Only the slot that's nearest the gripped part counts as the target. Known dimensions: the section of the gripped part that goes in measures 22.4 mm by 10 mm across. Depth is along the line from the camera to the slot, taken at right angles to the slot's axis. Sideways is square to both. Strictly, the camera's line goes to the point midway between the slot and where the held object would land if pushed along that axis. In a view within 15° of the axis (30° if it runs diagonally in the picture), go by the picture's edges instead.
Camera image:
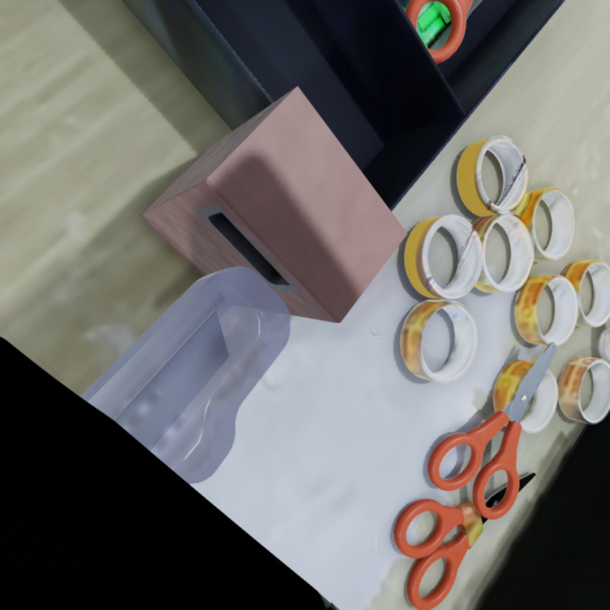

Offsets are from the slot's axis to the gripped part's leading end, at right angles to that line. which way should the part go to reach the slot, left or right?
left
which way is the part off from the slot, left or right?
right
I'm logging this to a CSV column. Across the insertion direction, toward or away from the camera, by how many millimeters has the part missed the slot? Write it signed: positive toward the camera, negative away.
5
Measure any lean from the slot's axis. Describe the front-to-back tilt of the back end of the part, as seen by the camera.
Leaning toward the camera
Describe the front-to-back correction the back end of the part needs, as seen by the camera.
Leaning away from the camera
